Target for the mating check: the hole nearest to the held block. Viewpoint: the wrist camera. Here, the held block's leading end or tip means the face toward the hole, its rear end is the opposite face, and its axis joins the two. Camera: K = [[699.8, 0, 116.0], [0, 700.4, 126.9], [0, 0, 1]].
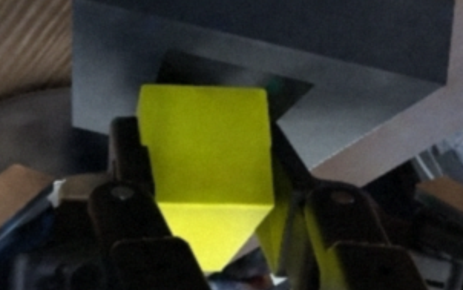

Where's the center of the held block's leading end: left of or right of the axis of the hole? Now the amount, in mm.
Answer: Left, 5.9 mm
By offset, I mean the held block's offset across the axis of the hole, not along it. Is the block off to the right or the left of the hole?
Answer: It's off to the left.
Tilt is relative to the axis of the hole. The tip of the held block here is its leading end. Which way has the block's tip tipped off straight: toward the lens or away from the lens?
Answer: Away from the lens, by 8.8°.
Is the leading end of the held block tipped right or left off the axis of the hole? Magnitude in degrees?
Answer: Left, 13.1°
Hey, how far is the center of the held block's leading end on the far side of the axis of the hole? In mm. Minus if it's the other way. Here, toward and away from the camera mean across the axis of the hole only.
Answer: 0.2
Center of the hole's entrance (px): (213, 107)
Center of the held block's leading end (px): (184, 137)
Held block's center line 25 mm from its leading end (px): (188, 227)
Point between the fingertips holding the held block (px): (191, 153)
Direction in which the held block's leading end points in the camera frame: [0.00, -0.90, 0.43]
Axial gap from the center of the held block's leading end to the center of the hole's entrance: 9.9 mm
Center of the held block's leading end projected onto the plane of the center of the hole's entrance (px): (191, 103)
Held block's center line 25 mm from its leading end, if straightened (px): (165, 228)
